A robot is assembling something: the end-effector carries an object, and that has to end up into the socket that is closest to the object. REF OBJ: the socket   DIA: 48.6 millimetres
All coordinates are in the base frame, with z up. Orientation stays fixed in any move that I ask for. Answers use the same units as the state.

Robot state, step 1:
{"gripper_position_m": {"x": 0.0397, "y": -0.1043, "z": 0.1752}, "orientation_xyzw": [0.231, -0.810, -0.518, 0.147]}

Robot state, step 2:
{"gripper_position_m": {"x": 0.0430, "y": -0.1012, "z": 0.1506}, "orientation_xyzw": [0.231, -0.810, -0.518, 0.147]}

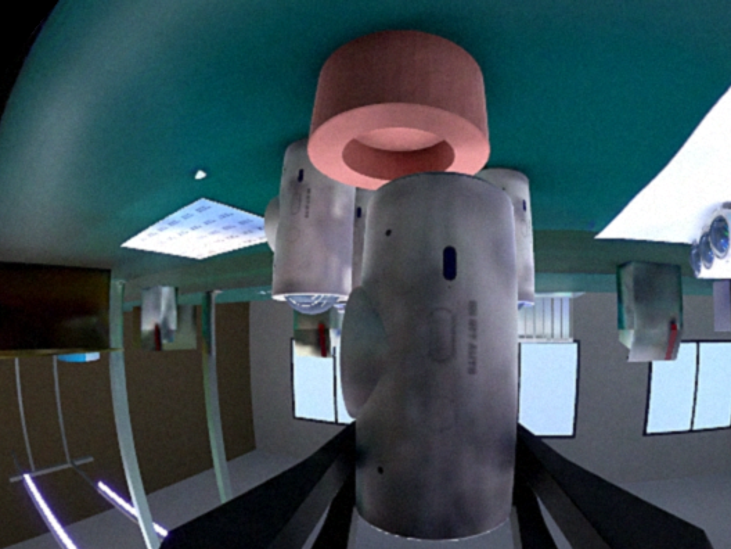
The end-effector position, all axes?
{"x": 0.0430, "y": -0.1012, "z": 0.1506}
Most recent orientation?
[0.231, -0.810, -0.518, 0.147]
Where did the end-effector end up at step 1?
{"x": 0.0397, "y": -0.1043, "z": 0.1752}
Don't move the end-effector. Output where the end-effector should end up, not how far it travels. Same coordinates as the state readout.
{"x": 0.0430, "y": -0.1012, "z": 0.1506}
